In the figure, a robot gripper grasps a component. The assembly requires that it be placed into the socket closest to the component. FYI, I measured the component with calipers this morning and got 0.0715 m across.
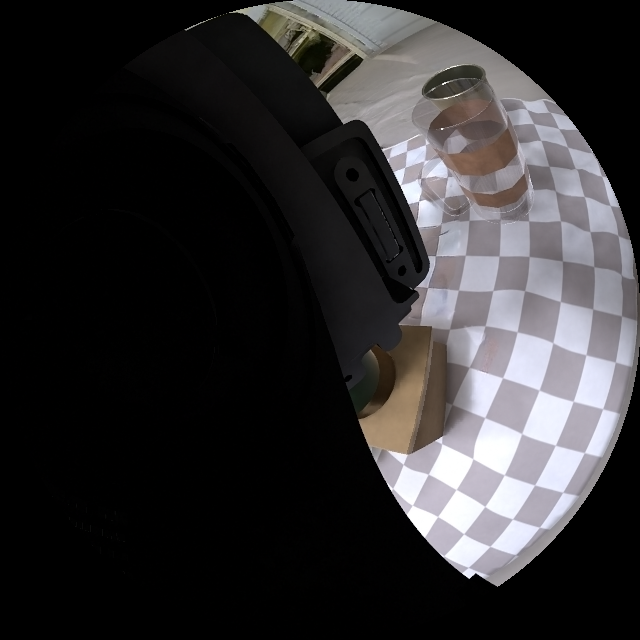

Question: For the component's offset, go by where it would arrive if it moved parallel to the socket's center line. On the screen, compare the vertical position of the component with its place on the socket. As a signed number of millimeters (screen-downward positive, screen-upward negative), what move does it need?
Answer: -3.7 mm
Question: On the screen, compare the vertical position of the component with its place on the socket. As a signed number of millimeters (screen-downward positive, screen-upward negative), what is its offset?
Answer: +3.7 mm
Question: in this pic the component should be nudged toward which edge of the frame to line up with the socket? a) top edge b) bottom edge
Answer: a
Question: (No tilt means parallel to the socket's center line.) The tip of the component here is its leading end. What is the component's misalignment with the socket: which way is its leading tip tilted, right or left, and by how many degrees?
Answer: Right, 6 degrees
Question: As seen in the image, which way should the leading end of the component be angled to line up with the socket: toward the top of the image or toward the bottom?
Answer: top
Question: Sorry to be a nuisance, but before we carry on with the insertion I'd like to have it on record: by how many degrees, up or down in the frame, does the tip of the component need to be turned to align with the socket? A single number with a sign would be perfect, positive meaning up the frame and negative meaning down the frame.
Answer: +9°
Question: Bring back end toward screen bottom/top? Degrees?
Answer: Toward screen bottom, 9°
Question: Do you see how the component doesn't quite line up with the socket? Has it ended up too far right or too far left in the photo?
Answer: It's ended up too far left.
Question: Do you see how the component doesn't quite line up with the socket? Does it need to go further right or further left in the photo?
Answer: It needs to go further right.
